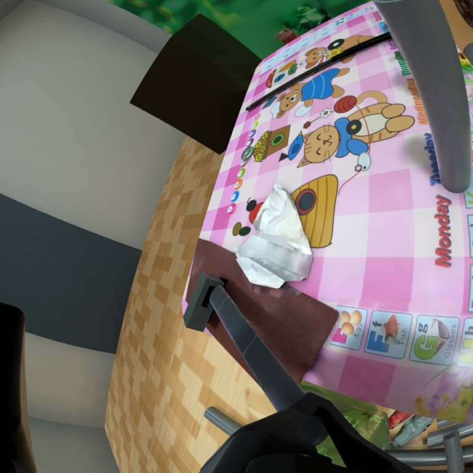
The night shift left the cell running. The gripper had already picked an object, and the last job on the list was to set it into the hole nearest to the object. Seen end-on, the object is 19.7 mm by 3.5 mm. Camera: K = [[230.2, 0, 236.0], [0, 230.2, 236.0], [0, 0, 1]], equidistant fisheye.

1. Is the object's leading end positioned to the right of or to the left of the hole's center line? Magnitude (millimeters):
right, 5.8 mm
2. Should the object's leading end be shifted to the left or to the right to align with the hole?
left
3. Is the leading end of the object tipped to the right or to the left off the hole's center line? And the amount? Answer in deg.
left, 1 degree
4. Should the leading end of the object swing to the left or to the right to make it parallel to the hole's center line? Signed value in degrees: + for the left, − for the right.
-1
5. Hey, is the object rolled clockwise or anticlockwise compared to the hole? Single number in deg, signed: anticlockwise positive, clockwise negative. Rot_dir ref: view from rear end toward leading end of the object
-10
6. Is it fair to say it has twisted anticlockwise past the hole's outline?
No
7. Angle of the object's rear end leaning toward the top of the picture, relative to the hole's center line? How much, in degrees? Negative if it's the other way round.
-5
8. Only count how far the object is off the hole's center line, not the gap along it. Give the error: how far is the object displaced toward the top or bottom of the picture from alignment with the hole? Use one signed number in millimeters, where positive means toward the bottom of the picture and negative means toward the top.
-6.6 mm
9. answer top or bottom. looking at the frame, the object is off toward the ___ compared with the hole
top
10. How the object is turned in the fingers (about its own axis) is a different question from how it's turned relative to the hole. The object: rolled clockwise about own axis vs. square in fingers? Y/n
yes
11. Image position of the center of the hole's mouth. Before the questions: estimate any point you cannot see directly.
(209, 297)
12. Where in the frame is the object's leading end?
(214, 291)
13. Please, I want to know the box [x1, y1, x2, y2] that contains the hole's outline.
[201, 285, 217, 308]
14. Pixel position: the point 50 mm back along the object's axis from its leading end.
(229, 314)
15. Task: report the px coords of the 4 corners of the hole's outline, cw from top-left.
(209, 285), (217, 287), (208, 308), (201, 306)
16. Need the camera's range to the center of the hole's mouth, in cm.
24.7 cm
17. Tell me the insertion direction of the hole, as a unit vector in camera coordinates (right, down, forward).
[-0.33, -0.12, 0.94]
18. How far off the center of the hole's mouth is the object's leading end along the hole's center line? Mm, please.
Unclear from this far: probably 0 to 17 mm. A closer look would help.
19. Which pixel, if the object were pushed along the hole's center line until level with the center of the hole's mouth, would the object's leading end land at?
(214, 290)
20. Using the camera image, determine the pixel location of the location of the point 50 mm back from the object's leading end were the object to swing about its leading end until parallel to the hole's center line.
(228, 310)
